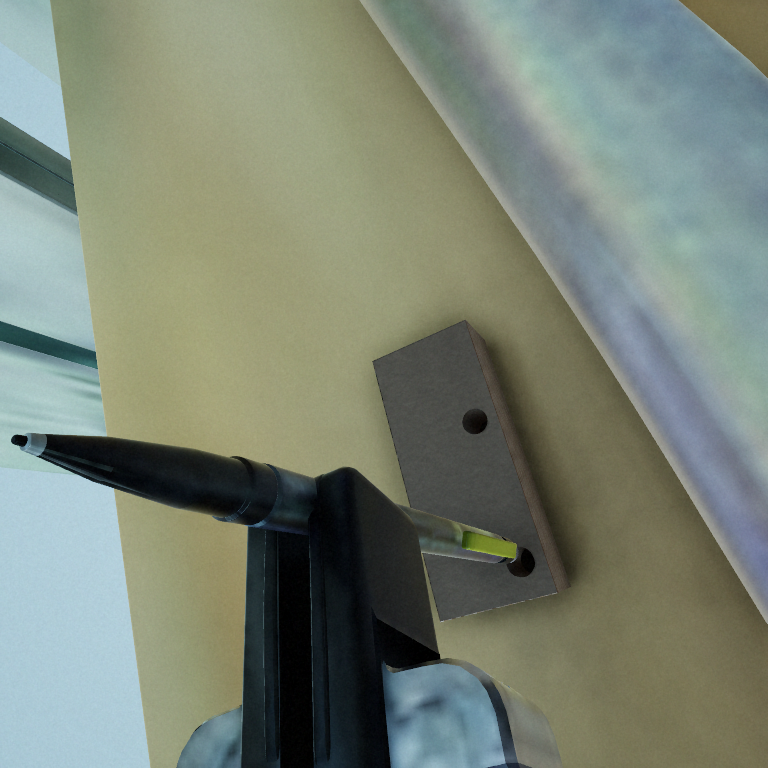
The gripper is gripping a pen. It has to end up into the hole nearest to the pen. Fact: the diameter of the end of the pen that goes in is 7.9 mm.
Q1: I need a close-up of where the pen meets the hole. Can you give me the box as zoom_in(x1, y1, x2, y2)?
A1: zoom_in(460, 500, 560, 600)
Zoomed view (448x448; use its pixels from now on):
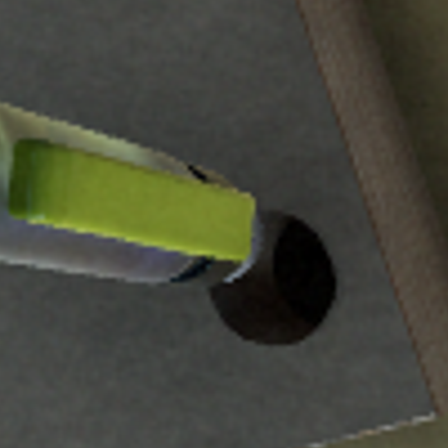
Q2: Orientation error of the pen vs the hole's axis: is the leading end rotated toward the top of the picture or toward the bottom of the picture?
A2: down
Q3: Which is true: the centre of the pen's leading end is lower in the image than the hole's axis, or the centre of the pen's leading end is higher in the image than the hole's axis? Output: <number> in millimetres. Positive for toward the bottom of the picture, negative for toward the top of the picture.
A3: -3.2
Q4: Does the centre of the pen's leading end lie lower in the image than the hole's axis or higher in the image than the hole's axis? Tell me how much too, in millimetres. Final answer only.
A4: higher, 3.2 mm
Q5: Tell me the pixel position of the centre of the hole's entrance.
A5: x=269, y=277
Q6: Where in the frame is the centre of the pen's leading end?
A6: x=217, y=232
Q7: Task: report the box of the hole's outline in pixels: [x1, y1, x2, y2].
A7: [205, 210, 335, 345]
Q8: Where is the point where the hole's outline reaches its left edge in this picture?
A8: x=204, y=276
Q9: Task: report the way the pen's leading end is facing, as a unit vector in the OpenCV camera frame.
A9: [0.45, 0.31, 0.84]
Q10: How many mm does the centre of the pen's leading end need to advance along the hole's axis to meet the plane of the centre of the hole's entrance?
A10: Unclear from nearly end-on: roughly 0 to 11 mm. A look from the side would settle it.
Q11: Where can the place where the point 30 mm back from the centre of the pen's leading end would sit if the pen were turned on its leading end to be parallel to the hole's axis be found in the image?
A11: x=84, y=245
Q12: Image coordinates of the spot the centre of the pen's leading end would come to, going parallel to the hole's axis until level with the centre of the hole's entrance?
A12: x=247, y=230
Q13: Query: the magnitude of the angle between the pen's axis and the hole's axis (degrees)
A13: 5°
